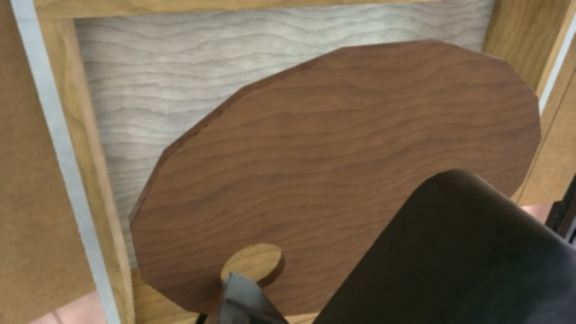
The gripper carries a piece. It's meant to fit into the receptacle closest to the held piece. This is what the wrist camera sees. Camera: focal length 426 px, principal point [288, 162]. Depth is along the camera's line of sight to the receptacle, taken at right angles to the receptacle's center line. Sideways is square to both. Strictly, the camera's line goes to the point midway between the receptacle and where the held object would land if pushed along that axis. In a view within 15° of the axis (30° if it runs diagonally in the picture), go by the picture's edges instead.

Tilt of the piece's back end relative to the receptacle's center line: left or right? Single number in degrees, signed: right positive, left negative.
1
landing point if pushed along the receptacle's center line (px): [337, 163]
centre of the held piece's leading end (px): [362, 193]
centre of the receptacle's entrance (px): [346, 169]
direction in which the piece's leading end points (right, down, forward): [-0.38, -0.52, 0.77]

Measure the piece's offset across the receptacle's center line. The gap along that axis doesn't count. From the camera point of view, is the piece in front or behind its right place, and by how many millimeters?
In front, 6.1 mm

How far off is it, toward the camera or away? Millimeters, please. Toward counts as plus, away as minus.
+6.1 mm

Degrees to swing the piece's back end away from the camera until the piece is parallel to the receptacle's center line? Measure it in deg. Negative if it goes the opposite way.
-1
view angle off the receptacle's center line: 45 deg
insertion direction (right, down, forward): [-0.35, -0.52, 0.77]
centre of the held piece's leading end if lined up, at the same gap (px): [372, 199]
